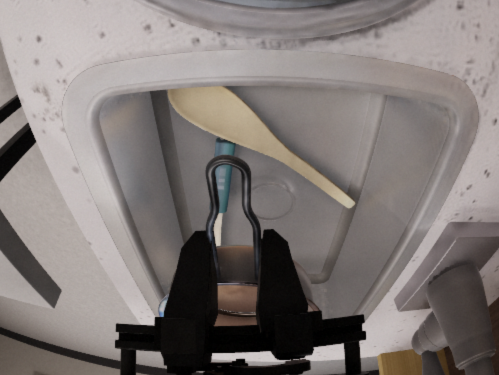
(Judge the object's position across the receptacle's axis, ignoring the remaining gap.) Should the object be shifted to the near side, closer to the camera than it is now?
Yes
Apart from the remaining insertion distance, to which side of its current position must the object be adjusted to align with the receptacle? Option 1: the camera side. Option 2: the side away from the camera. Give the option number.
1
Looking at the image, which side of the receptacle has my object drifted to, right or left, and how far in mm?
Left, 18 mm
